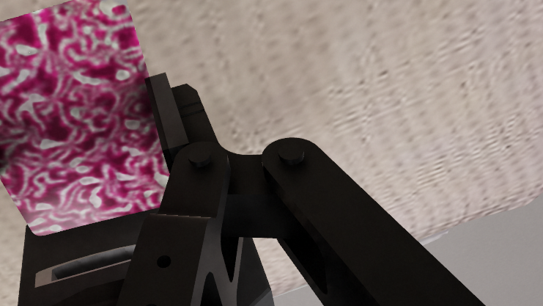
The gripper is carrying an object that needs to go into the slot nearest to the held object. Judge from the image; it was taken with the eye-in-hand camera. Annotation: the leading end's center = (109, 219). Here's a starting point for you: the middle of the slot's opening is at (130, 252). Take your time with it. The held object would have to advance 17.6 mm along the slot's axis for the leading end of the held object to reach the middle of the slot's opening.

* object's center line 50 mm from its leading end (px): (65, 117)
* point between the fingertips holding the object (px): (67, 131)
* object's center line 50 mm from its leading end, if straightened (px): (64, 118)
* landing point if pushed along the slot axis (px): (123, 247)
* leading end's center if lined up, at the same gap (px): (117, 223)
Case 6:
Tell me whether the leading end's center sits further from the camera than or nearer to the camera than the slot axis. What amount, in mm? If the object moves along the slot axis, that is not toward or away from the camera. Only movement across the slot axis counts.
further, 3.4 mm
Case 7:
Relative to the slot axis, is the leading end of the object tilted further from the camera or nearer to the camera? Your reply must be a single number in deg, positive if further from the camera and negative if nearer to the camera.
-0.3
